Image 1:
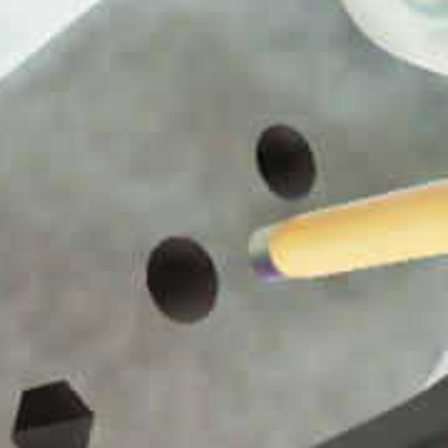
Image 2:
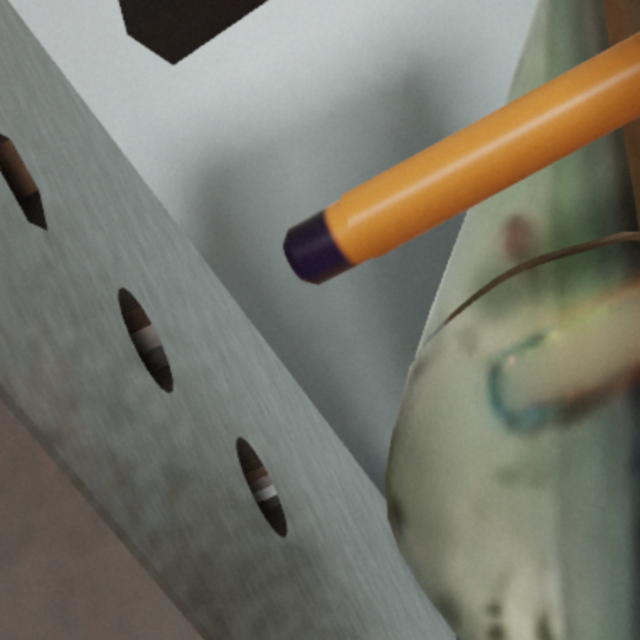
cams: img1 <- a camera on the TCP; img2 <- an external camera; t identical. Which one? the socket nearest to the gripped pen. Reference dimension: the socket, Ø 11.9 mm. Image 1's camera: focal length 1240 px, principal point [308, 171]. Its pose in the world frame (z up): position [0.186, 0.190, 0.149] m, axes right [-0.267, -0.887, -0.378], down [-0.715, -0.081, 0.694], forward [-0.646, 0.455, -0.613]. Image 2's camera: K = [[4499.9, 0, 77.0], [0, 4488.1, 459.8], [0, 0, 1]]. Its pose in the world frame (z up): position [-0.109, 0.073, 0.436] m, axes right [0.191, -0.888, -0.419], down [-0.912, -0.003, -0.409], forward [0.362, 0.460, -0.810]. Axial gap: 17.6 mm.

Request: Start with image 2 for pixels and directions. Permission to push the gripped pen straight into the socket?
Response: No. Swing the gripped pen's rear end 3.0 degrees toward the bottom of the picture and 5.0 degrees to the far side, pivoting on its leading end. Then slide it straight in.
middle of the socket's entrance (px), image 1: [183, 279]
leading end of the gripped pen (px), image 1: [263, 254]
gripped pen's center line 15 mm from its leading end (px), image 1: [341, 238]
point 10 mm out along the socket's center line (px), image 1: [229, 264]
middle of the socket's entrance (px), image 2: [145, 340]
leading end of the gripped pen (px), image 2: [294, 261]
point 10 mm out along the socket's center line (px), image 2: [231, 299]
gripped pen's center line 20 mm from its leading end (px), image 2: [463, 170]
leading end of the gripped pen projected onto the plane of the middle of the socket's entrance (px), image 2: [142, 334]
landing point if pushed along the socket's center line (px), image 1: [179, 282]

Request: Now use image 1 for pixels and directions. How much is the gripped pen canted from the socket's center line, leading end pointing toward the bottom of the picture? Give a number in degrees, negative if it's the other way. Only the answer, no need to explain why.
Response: -3.6

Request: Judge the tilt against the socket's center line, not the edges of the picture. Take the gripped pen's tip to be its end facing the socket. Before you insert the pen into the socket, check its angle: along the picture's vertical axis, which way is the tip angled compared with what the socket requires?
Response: Up
